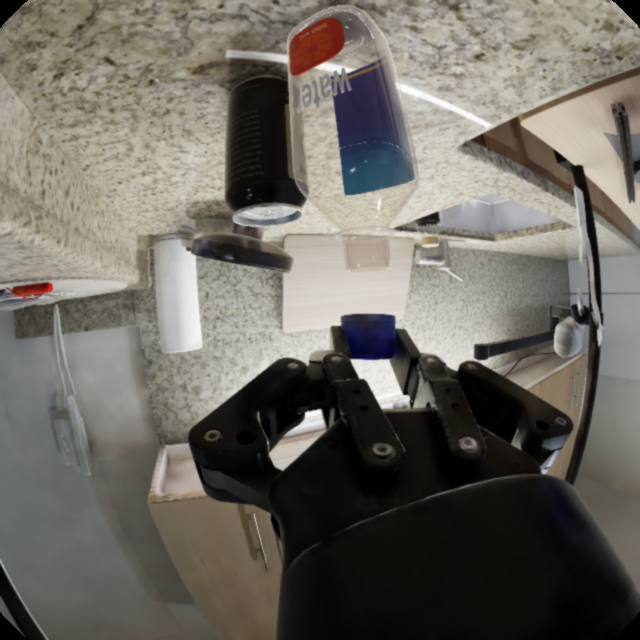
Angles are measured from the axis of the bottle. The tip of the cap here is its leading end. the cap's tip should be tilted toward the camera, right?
yes

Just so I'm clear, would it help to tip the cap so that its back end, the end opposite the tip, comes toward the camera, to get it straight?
No

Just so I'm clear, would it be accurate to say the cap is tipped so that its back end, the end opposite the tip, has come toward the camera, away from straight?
Yes

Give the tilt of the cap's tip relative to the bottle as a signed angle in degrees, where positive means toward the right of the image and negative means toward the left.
+4°

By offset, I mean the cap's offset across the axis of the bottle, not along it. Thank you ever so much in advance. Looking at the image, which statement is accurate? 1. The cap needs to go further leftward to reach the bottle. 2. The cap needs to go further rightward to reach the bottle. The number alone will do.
2

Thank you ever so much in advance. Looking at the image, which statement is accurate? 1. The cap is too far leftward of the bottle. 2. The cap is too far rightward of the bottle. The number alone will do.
1

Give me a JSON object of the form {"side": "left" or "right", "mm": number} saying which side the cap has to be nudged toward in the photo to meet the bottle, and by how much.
{"side": "right", "mm": 2}
